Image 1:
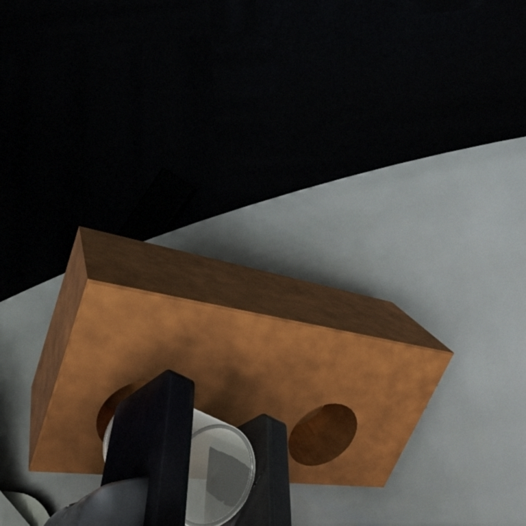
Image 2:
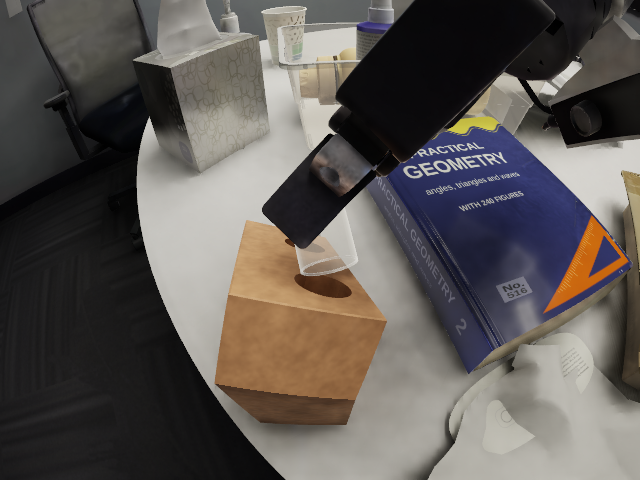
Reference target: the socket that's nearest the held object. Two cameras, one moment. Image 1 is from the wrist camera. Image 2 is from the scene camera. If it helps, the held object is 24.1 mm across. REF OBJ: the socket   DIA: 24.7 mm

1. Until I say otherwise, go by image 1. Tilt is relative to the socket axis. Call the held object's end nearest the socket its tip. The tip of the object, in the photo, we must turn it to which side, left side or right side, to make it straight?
right
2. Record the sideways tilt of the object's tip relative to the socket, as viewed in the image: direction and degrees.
Left, 20°
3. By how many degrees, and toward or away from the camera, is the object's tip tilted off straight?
20 degrees, away from the camera.
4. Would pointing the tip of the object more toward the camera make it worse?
No
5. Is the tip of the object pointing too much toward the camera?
No
